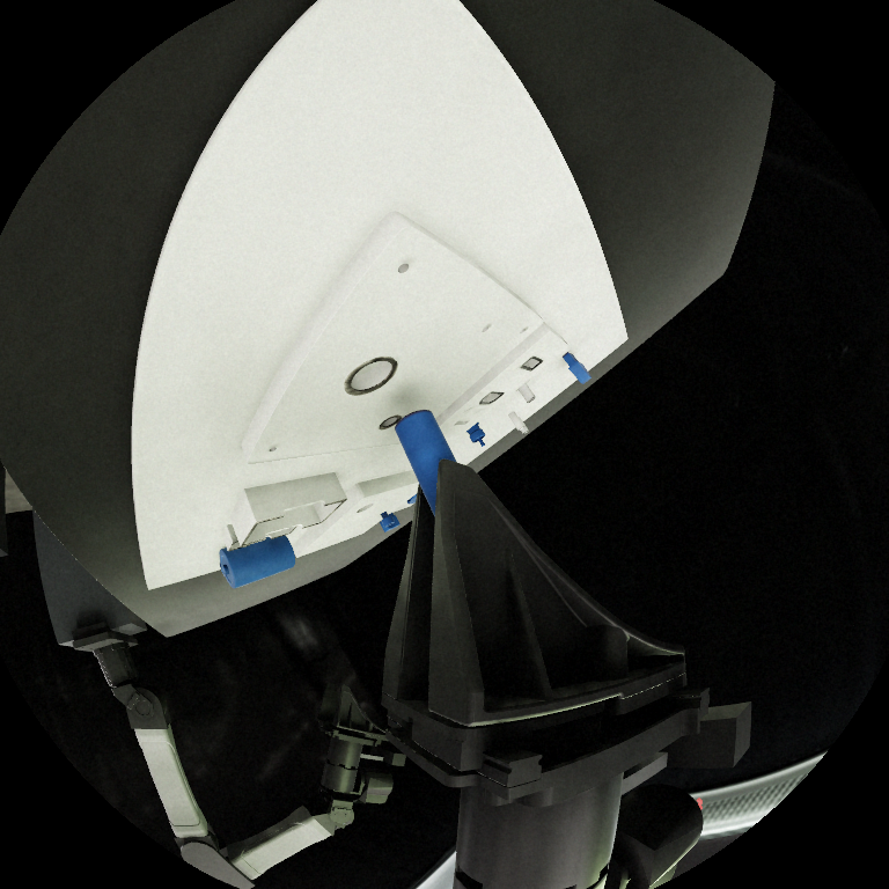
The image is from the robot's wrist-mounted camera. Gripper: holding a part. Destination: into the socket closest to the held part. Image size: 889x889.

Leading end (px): (413, 420)
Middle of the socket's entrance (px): (372, 376)
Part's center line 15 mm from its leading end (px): (429, 454)
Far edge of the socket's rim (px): (377, 385)
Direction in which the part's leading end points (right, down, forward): [-0.43, -0.85, 0.30]
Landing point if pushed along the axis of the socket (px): (389, 380)
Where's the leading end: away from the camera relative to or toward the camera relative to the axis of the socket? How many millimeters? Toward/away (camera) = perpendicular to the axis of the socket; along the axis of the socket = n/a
9.4 mm away
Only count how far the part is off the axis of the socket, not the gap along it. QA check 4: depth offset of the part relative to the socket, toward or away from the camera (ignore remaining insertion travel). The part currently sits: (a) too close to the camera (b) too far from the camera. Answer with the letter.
b
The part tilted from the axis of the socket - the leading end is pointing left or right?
Right
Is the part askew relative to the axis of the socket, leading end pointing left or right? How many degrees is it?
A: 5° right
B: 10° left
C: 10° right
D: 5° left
A
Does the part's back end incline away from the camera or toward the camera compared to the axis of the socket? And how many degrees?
3° toward
